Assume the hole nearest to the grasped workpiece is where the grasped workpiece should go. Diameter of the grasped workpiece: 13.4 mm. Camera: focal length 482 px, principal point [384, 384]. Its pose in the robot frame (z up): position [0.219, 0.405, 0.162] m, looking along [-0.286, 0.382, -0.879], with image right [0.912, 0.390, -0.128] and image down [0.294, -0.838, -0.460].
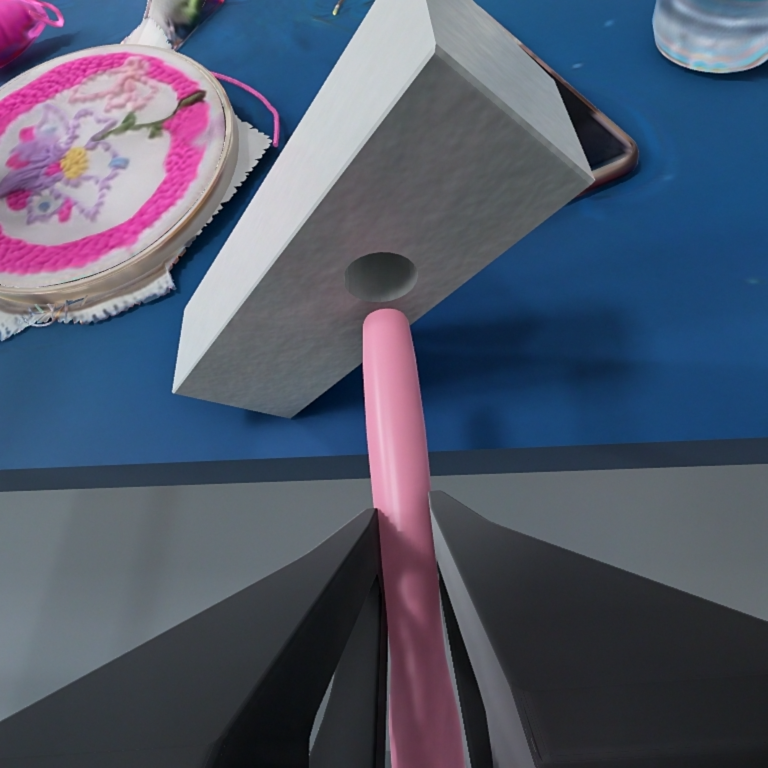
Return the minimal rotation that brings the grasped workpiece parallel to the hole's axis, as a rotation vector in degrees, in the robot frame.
[-3, -2, 0]
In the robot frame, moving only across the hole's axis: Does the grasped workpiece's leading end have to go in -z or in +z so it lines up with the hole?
+z
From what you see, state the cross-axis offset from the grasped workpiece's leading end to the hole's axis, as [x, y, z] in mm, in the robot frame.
[0.5, 0.3, 11.3]
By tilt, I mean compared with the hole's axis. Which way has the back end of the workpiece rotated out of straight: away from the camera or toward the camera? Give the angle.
Away from the camera, 4°
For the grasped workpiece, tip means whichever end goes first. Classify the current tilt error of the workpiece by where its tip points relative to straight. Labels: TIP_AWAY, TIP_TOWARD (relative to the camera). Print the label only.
TIP_TOWARD
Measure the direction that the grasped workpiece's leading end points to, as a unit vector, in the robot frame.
[-0.46, 0.89, 0.06]
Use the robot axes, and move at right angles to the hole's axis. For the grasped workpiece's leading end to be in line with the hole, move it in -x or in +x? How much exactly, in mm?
+x, 0.5 mm
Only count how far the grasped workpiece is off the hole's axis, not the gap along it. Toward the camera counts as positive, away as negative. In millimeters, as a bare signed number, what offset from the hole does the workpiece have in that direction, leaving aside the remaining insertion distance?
-11.3
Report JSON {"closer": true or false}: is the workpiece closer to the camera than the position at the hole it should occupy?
{"closer": false}
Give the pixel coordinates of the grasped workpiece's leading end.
[385, 320]
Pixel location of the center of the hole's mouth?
[380, 278]
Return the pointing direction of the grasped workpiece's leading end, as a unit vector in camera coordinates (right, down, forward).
[-0.08, -0.91, 0.41]
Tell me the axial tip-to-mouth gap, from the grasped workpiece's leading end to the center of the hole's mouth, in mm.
4.1 mm
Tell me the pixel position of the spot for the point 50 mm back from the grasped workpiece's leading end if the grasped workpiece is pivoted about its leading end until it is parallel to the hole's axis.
[403, 515]
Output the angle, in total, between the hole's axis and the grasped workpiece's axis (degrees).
4°
